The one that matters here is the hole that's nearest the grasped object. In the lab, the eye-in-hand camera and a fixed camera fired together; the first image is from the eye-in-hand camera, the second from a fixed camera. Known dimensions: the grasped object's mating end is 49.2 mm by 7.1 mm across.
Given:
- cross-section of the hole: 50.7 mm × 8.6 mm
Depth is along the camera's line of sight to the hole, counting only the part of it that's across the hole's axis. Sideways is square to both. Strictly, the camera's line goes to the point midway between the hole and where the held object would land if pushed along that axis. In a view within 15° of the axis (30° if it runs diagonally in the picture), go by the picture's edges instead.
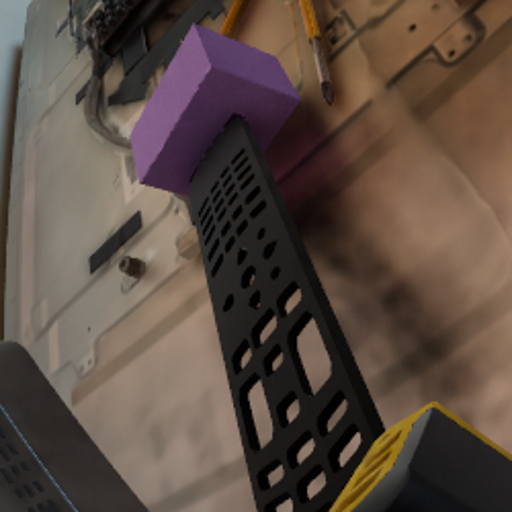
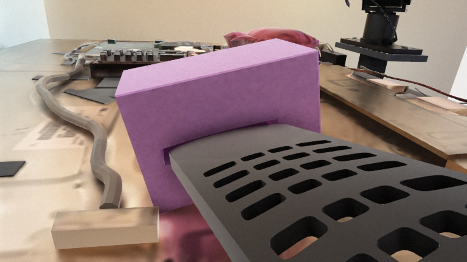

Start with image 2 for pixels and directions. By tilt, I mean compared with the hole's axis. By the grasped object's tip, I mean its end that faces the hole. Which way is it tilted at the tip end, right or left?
left

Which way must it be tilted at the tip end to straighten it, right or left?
right

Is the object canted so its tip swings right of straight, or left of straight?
Left

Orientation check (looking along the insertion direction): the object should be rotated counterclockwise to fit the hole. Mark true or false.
True

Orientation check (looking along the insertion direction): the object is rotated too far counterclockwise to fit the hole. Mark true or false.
False

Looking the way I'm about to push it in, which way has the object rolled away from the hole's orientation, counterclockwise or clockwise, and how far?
Clockwise, 5°.

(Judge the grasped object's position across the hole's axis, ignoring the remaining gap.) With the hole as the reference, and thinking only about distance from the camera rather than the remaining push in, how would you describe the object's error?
Closer to the camera than the target

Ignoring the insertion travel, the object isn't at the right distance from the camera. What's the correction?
Move it farther from the camera.

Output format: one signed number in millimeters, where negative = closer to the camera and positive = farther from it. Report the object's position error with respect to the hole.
-1

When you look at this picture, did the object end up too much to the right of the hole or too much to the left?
right

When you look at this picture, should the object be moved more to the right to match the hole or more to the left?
left

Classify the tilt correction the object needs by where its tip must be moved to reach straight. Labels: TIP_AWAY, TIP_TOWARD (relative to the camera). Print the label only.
TIP_TOWARD
